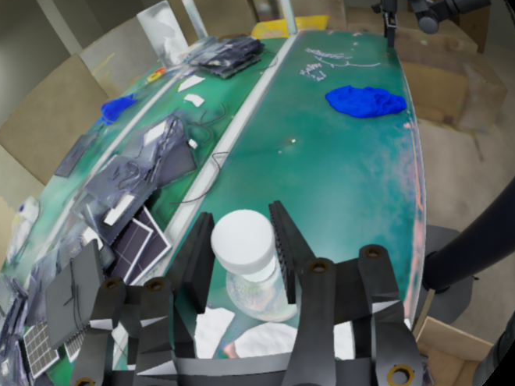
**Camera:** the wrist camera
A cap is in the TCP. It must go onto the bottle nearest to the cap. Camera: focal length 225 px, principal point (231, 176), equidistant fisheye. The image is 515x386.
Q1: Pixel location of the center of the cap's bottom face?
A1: (245, 247)

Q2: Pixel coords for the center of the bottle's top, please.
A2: (256, 263)

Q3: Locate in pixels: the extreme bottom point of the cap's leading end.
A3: (246, 275)

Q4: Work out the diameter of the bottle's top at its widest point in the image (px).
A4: 38 px

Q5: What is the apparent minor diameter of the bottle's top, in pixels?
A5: 35 px

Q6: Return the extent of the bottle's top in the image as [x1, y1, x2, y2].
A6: [238, 246, 275, 281]

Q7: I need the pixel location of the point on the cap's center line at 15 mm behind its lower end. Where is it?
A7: (242, 237)

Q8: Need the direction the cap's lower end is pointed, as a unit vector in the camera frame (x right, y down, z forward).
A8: [0.17, 0.62, 0.76]

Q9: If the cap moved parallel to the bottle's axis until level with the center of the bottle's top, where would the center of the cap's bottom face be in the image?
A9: (260, 265)

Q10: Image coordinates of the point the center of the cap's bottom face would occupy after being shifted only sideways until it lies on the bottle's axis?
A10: (240, 244)

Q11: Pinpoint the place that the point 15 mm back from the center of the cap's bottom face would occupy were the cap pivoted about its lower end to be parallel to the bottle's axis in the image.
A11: (238, 238)

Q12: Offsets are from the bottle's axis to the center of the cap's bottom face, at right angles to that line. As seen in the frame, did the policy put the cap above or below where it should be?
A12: Below

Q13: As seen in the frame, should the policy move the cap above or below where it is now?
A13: Above

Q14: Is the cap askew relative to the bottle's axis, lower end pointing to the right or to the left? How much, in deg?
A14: left, 8 degrees

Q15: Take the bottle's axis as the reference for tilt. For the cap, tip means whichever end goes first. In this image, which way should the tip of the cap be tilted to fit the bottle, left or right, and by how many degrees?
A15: Right, 8 degrees
